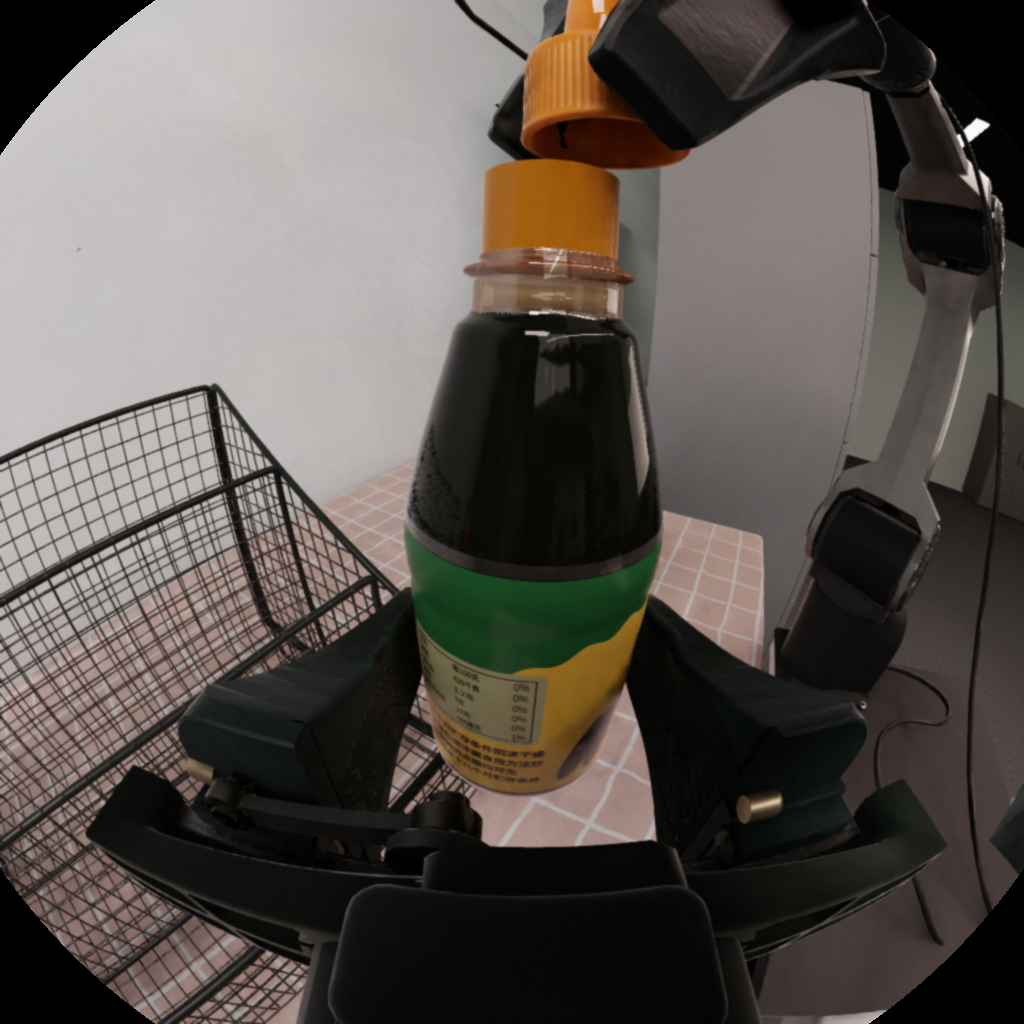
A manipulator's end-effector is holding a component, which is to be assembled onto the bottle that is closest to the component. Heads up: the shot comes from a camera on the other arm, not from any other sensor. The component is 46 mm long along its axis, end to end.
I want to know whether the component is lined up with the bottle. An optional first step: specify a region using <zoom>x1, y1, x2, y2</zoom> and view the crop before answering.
<zoom>270, 0, 730, 460</zoom>
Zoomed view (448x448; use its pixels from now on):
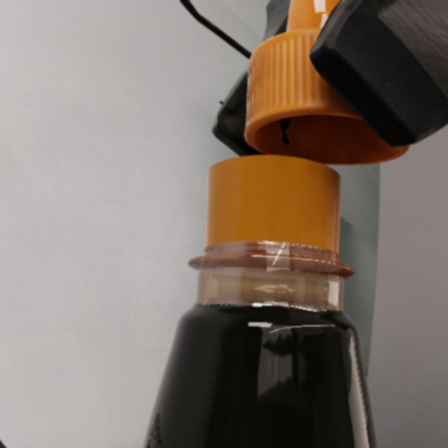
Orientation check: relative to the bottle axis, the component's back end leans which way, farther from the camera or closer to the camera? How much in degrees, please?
closer, 1.1°
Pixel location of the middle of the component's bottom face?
(327, 142)
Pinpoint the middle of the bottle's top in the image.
(274, 175)
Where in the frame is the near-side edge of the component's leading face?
(333, 111)
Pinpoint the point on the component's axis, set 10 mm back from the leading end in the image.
(326, 101)
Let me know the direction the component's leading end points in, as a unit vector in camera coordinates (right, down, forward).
[-0.01, 0.88, 0.47]
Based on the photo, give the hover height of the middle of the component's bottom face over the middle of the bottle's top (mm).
8 mm
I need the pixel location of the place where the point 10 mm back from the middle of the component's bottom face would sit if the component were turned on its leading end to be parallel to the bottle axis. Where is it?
(327, 101)
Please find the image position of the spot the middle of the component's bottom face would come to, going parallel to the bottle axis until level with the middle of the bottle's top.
(327, 179)
